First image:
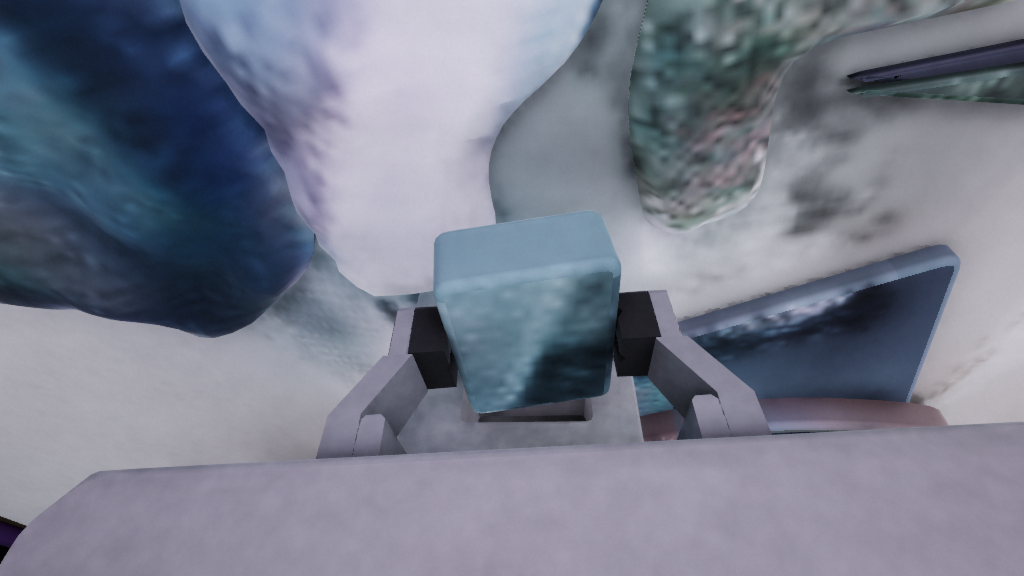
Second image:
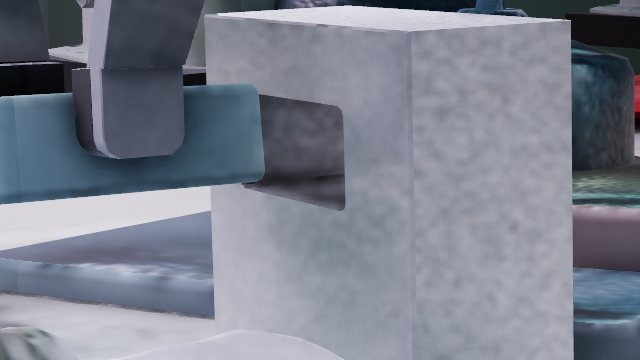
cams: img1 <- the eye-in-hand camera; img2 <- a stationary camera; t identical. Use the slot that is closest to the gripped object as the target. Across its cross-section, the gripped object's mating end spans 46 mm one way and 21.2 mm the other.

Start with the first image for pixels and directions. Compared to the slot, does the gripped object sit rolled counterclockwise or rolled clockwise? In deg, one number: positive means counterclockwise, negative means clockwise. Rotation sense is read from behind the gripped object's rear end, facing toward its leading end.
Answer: 8
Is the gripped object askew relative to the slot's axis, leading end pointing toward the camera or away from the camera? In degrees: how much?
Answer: Away, 1°
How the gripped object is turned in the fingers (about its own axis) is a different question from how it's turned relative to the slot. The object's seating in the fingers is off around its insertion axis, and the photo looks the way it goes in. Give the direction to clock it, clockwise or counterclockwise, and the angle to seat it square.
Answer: clockwise, 5°
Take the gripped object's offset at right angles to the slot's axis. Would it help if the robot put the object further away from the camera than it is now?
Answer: Yes
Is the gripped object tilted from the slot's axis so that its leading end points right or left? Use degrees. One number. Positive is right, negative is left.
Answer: 1
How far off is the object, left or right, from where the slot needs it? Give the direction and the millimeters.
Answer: 4.5 mm right
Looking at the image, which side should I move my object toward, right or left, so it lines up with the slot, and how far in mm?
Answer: Left, 4.5 mm
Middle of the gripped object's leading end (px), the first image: (537, 379)
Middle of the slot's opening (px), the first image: (525, 393)
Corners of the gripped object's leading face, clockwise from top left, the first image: (473, 363), (593, 346), (607, 397), (475, 416)
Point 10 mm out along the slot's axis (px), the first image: (524, 378)
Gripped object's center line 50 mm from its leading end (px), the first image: (523, 279)
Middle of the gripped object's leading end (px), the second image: (218, 135)
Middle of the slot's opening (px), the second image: (289, 149)
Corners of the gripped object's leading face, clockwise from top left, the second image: (169, 94), (263, 82), (270, 179), (176, 183)
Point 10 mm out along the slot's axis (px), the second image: (250, 153)
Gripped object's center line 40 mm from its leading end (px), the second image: (53, 147)
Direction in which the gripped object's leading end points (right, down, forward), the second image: [0.85, -0.08, 0.53]
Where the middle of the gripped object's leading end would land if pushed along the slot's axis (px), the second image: (277, 129)
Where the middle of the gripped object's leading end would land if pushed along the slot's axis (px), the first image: (539, 403)
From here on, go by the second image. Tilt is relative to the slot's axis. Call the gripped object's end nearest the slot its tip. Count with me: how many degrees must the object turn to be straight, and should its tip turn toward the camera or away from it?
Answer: 2 degrees, toward the camera.
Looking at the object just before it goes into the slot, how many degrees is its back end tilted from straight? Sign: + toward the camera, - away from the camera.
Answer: +2°
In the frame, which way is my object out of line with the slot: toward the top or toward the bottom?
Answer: top
